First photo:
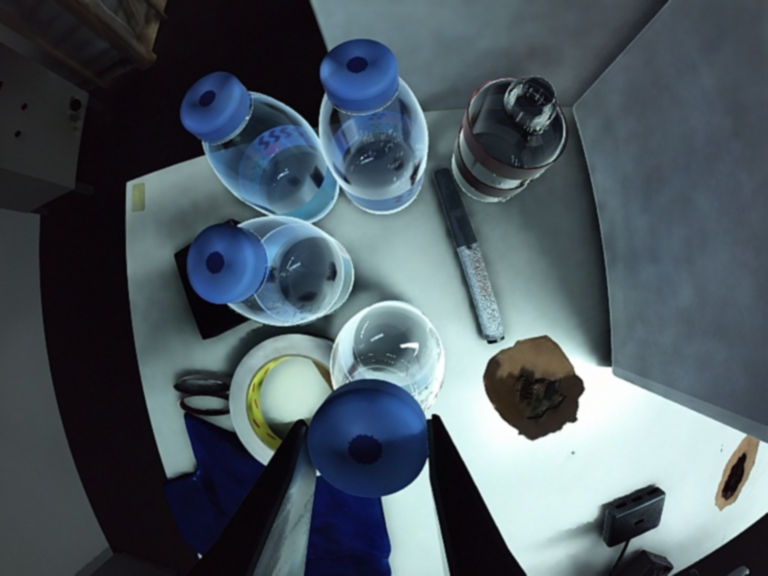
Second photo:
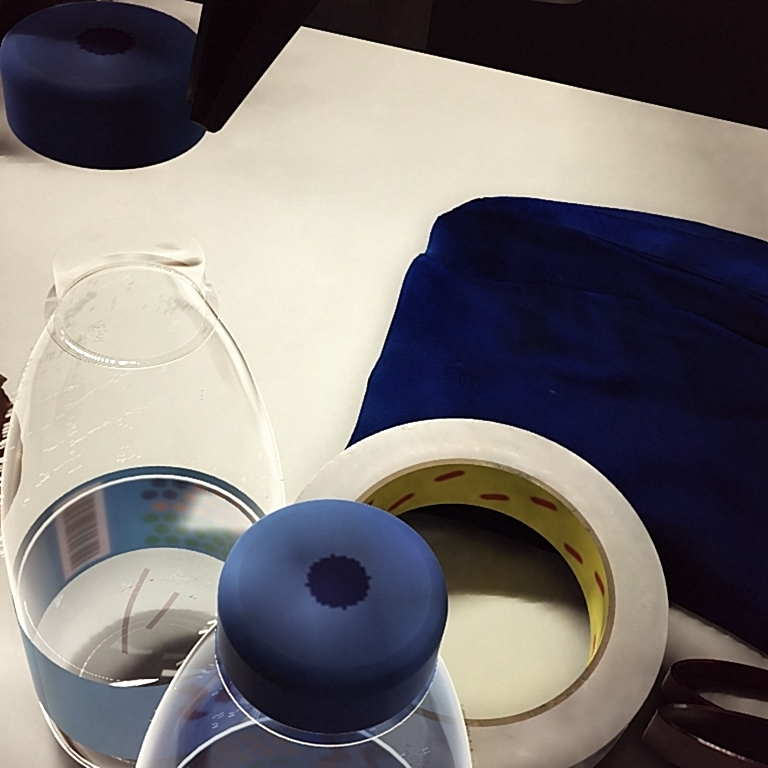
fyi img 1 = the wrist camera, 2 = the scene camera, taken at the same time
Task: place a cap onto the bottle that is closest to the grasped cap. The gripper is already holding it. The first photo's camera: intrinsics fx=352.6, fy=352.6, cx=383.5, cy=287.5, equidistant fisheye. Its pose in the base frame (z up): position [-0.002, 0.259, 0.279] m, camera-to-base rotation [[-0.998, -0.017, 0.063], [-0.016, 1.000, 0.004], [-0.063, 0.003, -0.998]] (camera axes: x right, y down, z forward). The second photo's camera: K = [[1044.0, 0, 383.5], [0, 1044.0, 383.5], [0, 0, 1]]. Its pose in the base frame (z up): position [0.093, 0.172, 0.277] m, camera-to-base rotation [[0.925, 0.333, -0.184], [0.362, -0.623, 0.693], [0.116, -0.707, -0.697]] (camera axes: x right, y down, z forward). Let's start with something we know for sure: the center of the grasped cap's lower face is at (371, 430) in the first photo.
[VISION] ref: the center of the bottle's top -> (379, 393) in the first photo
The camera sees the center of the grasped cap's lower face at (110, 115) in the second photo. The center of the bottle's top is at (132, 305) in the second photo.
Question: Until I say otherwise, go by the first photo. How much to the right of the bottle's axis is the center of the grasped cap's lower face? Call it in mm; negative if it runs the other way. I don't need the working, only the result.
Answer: 0.4

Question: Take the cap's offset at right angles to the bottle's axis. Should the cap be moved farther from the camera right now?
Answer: Yes

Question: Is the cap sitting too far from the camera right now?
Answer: No
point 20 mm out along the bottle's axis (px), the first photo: (375, 411)
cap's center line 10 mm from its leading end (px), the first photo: (367, 445)
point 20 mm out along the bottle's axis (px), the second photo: (127, 218)
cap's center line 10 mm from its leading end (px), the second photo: (107, 58)
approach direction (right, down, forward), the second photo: [-0.12, 0.71, 0.70]
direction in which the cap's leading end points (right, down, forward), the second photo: [-0.13, 0.70, 0.70]
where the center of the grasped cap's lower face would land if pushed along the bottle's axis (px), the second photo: (124, 308)
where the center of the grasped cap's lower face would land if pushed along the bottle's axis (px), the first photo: (381, 390)

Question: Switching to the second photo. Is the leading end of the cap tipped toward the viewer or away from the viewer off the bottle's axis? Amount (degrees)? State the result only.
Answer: 1° away
